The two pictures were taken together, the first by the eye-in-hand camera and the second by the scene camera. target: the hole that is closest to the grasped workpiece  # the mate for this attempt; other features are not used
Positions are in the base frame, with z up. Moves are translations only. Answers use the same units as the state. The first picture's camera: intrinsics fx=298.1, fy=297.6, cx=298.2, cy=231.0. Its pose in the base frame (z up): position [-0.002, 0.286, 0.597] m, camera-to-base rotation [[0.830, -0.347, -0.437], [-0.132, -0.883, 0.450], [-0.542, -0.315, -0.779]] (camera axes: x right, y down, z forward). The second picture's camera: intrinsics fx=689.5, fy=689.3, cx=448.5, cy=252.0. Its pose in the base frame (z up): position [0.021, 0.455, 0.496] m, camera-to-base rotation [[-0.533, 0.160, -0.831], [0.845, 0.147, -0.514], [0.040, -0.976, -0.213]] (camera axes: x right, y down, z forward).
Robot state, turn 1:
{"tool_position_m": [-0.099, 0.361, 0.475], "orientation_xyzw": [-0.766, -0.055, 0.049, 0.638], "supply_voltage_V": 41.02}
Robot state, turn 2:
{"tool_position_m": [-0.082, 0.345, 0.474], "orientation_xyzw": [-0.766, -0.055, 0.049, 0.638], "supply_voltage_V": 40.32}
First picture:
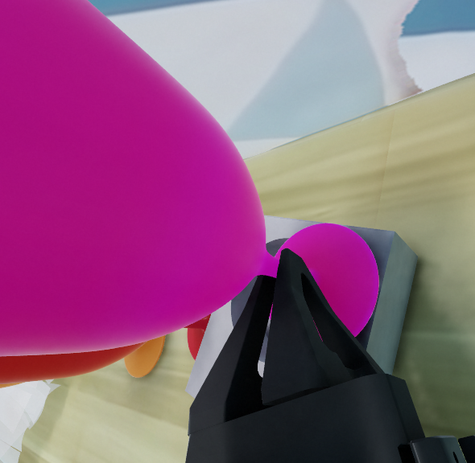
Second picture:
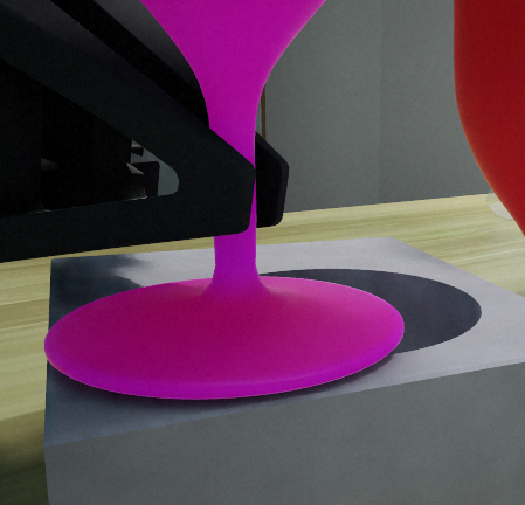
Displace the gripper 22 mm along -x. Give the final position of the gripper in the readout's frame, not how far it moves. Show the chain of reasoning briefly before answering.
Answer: Now at [-0.082, 0.345, 0.474]
Move by [-0.022, 0.000, 0.000]
x: -0.082 - 0.022 = -0.104
y: 0.345 + 0.000 = 0.345
z: 0.474 + 0.000 = 0.474
So: [-0.104, 0.345, 0.474]
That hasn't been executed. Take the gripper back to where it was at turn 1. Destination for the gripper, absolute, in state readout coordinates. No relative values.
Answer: [-0.099, 0.361, 0.475]
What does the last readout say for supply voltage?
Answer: 40.32 V
